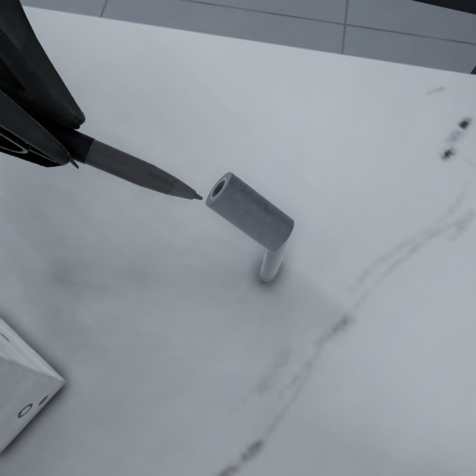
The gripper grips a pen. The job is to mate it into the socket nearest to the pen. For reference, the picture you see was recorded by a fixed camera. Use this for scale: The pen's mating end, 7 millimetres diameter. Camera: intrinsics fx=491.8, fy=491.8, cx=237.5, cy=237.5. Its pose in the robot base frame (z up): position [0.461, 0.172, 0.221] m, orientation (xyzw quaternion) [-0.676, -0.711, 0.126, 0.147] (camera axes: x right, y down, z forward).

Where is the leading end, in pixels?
[202, 199]
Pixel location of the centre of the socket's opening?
[218, 188]
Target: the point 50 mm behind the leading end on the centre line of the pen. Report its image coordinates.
[71, 143]
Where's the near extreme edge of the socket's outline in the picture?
[220, 190]
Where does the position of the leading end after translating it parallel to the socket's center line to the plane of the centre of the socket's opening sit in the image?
[208, 203]
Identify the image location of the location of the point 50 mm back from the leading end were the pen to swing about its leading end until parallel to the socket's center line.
[84, 113]
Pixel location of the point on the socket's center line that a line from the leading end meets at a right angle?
[212, 184]
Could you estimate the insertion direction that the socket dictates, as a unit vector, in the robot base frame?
[0.34, 0.80, -0.49]
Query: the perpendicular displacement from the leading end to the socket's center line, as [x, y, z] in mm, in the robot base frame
[-5.6, 3.3, 1.5]
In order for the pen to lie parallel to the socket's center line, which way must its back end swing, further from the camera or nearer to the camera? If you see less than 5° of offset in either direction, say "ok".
Nearer
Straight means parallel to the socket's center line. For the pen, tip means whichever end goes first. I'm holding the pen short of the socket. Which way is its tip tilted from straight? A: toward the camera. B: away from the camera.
A
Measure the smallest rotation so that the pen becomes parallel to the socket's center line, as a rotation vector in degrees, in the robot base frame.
[-14, 1, -8]
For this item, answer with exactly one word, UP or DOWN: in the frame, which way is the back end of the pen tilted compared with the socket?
DOWN
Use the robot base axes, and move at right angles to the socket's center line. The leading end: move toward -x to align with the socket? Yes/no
Yes
